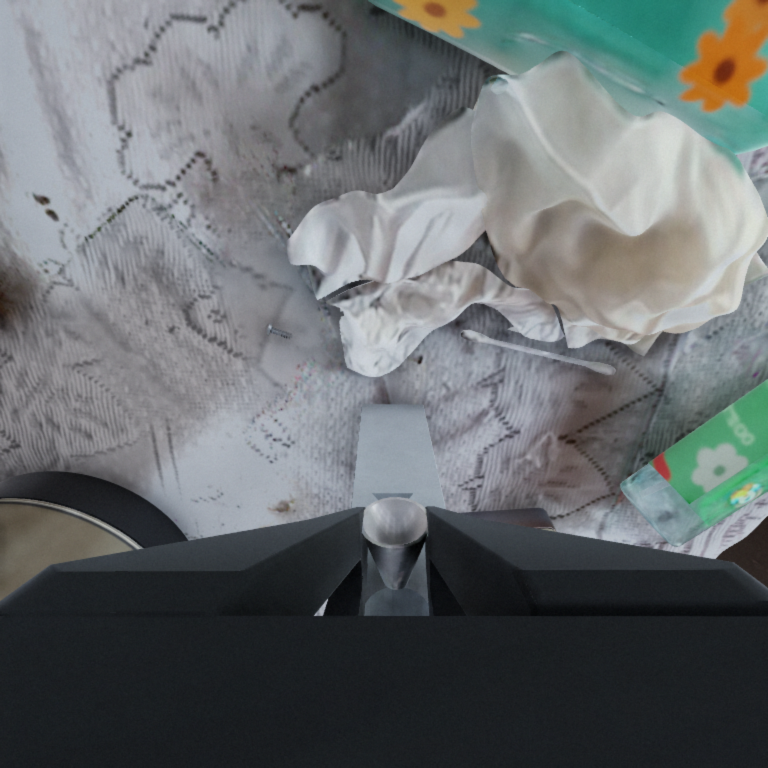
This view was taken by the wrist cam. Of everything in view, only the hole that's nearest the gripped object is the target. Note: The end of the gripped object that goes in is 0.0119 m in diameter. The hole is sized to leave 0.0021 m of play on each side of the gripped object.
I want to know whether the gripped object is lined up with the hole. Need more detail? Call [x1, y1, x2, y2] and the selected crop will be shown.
[320, 500, 540, 720]
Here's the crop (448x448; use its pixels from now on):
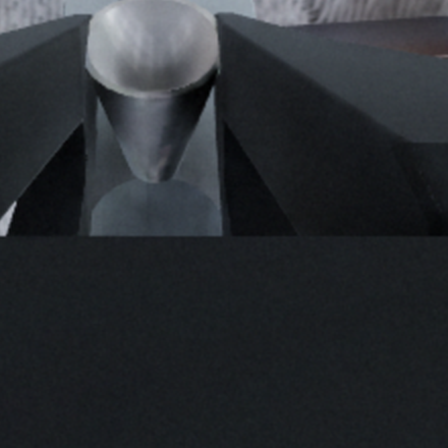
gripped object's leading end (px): x=154, y=164
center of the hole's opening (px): x=157, y=233
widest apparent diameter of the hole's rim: 142 px
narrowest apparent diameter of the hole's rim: 122 px
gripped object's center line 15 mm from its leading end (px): x=155, y=67
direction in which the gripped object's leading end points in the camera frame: [0.01, 0.91, 0.43]
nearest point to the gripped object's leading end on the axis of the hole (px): x=158, y=202
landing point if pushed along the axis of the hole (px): x=153, y=193
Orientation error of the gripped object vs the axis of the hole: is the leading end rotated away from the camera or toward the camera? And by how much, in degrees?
away, 3.8 degrees
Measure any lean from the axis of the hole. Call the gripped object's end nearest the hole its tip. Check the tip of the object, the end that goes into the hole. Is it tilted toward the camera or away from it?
Away from it
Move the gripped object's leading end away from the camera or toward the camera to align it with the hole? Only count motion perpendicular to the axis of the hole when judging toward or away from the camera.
toward
